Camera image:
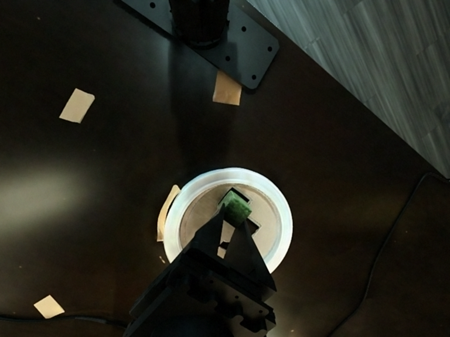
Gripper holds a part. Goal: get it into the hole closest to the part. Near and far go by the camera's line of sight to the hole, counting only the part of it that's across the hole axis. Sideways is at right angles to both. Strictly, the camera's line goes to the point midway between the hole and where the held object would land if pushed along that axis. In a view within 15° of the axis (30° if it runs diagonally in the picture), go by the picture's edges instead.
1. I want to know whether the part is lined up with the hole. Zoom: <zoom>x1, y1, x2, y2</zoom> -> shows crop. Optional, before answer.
<zoom>160, 160, 260, 260</zoom>
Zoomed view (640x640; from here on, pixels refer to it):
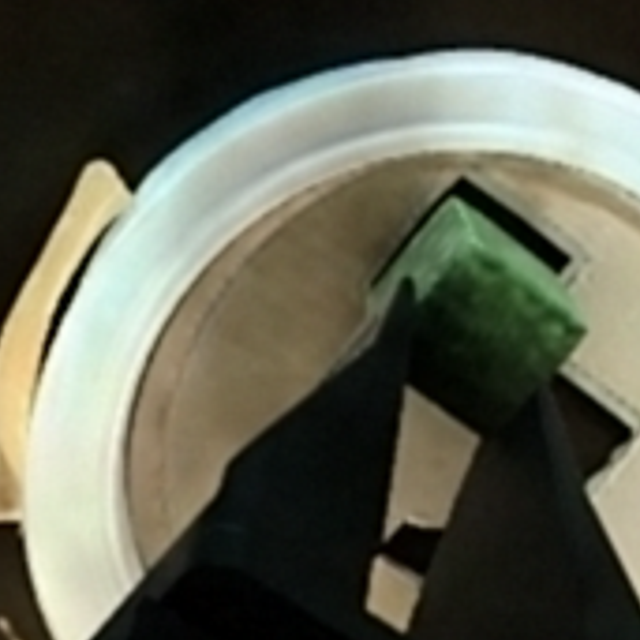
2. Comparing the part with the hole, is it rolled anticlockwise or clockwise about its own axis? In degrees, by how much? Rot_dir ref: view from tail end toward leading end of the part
2 degrees clockwise
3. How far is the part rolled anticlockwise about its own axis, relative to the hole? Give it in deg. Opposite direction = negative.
-2
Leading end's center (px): [461, 285]
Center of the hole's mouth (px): [480, 271]
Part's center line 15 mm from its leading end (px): [471, 313]
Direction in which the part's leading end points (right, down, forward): [-0.09, -0.15, 0.99]
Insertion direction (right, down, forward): [-0.12, -0.15, 0.98]
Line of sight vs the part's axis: 23 degrees
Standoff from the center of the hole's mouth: 4 mm
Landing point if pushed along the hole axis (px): [458, 278]
